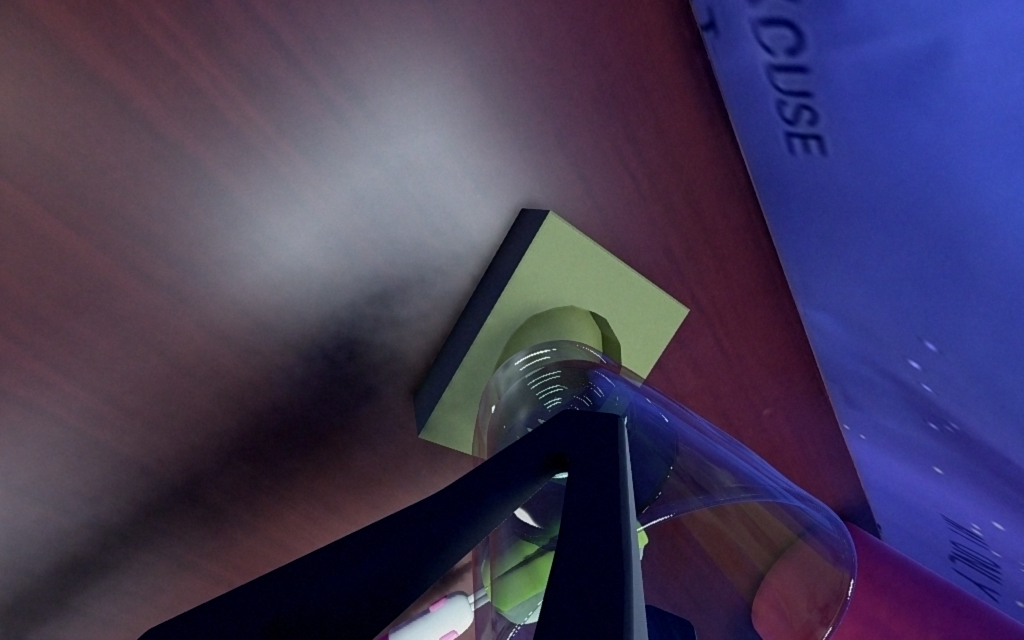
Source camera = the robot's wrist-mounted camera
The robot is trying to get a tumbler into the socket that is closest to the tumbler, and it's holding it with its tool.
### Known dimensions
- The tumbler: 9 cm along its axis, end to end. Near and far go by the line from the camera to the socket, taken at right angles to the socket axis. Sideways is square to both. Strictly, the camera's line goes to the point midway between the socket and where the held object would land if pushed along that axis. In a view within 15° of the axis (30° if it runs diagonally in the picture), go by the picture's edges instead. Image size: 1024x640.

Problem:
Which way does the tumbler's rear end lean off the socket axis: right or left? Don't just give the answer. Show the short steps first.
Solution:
Leading end at (550, 405)
50 mm back along its center line: (600, 498)
If it were straight, that would be at (617, 489)
The difference has a component of 18.3 px left
At about 3.37 px/mm, that's 18.3 / 3.37 = 5.4 mm
Its rear end leans asin(5.4 / 50) = 6° that way, so its leading end points right
Answer: Left

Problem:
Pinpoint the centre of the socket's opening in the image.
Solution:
(560, 371)

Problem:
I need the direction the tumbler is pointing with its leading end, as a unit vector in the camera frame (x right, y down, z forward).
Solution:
[-0.20, -0.34, 0.92]

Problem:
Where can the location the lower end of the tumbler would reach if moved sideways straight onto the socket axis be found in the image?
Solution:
(586, 397)

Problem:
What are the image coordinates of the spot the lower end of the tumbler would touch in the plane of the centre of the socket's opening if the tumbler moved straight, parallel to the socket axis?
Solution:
(529, 378)
